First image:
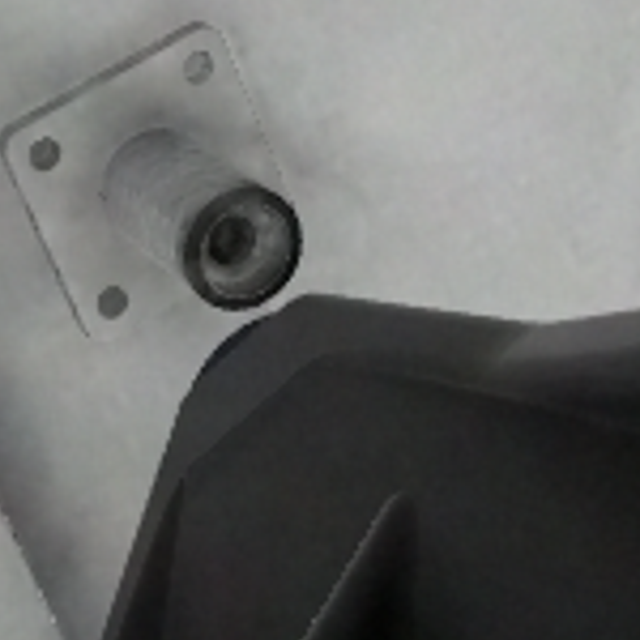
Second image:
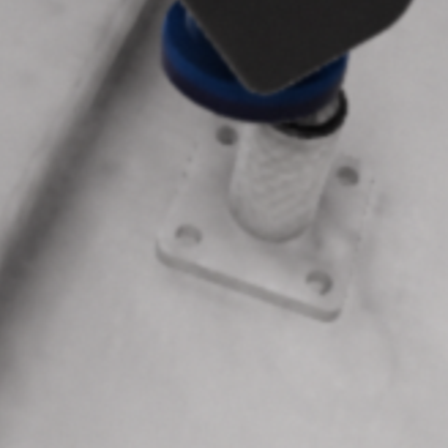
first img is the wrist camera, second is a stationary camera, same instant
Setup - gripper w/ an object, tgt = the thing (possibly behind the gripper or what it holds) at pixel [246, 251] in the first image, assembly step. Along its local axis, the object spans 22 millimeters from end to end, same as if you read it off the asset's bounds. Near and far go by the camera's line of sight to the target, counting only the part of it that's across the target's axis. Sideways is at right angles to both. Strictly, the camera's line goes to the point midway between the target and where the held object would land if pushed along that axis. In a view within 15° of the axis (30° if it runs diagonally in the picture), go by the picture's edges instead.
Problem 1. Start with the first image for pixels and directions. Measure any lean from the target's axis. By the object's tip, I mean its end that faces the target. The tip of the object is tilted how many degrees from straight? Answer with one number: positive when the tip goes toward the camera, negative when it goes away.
-8.5°
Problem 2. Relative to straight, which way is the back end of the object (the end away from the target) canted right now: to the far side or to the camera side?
Camera side
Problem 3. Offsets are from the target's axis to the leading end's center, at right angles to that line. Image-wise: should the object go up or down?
Up
